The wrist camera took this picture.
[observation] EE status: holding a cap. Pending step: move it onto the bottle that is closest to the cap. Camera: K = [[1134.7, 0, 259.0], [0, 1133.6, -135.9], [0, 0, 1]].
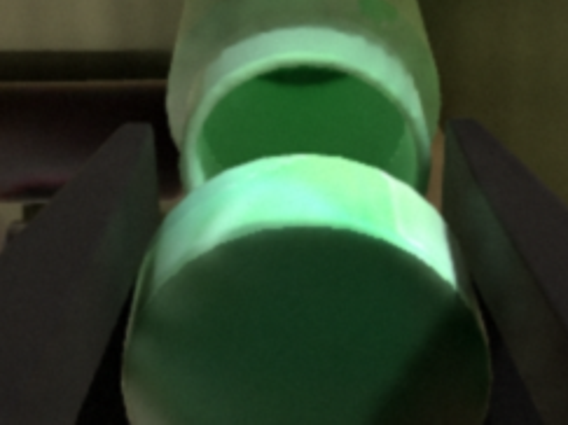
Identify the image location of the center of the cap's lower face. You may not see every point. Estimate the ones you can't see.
(303, 299)

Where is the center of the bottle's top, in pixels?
(305, 169)

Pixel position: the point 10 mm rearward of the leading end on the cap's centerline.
(306, 379)

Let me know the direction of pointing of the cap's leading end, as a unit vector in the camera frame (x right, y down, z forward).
[0.01, -0.27, 0.96]

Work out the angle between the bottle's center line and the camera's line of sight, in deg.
31

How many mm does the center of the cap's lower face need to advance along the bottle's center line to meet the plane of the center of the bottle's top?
13 mm

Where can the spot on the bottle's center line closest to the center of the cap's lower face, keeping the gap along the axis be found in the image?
(307, 249)

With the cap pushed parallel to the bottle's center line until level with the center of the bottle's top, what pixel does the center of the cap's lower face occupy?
(301, 215)

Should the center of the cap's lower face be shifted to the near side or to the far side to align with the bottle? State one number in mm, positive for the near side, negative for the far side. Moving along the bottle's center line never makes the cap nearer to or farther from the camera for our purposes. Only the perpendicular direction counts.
5

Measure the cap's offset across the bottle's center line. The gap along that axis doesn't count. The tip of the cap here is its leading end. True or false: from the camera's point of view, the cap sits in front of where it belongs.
False

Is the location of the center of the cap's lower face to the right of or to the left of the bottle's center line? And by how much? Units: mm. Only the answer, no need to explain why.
0 mm

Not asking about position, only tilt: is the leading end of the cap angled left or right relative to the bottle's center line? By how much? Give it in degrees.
1° left

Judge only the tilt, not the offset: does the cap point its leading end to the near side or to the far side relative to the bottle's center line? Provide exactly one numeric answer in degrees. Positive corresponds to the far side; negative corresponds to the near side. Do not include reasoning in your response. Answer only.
1
